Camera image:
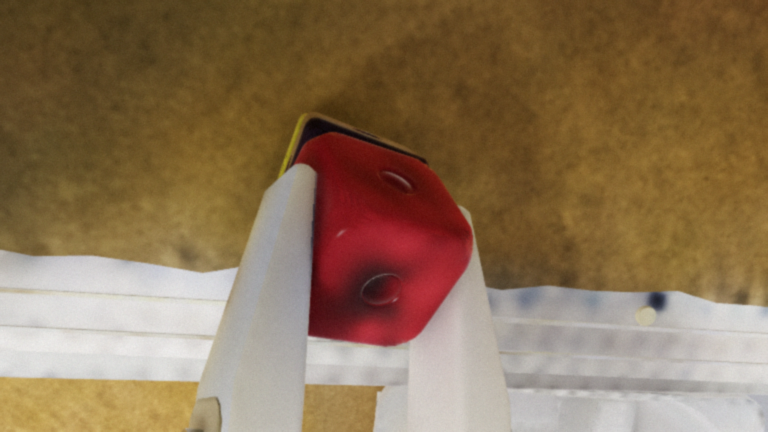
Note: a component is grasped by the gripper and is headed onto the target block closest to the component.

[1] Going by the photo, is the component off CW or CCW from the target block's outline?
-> It's off 2° CW.

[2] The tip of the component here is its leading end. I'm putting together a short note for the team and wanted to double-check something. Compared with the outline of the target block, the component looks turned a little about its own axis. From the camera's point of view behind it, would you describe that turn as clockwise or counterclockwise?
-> Clockwise

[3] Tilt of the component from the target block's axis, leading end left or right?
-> left

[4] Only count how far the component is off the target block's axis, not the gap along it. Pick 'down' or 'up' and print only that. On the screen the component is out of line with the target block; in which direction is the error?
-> up

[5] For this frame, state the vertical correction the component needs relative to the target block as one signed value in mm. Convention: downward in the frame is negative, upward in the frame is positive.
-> -4 mm

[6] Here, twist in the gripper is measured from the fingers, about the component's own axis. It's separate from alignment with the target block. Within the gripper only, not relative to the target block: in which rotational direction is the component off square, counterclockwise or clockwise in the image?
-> Clockwise

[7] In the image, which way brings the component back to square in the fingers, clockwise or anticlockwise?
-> anticlockwise

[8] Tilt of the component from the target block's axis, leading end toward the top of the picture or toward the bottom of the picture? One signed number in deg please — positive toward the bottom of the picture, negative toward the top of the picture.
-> -25

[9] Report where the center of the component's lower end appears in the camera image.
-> (345, 197)

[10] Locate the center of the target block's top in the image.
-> (349, 202)

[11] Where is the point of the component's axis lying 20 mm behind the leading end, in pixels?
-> (366, 250)

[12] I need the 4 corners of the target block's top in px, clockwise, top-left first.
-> (310, 118), (431, 164), (385, 280), (266, 240)

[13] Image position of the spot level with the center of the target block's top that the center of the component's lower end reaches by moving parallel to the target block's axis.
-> (342, 189)

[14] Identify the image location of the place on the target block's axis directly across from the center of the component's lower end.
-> (353, 211)
